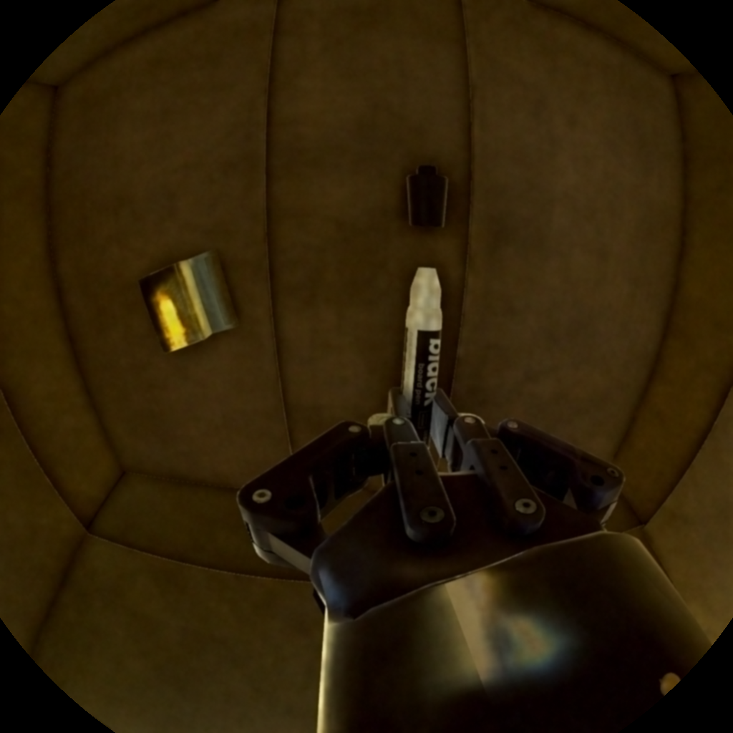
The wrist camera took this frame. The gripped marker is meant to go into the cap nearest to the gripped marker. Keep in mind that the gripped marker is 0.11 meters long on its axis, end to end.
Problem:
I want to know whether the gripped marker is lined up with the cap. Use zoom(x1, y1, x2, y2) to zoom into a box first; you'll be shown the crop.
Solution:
zoom(350, 180, 510, 340)
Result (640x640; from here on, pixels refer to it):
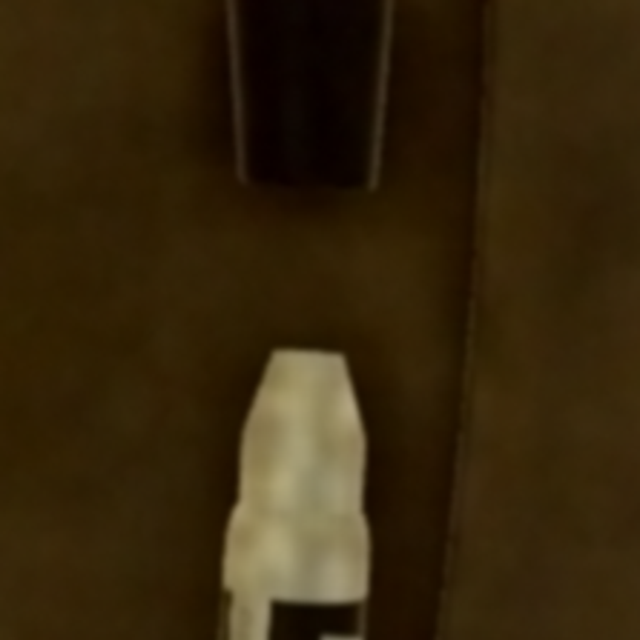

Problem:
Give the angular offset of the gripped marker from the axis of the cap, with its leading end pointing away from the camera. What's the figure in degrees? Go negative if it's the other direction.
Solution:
10

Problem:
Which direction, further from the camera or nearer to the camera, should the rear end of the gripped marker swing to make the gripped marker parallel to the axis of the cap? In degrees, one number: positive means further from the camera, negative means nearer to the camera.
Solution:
10
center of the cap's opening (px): [307, 183]
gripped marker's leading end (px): [308, 353]
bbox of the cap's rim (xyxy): [242, 180, 372, 186]
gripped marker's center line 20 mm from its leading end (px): [299, 519]
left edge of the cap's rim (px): [242, 180]
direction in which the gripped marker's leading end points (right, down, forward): [0.03, -0.96, -0.29]
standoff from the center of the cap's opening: 20 mm
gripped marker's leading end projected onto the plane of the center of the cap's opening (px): [313, 183]
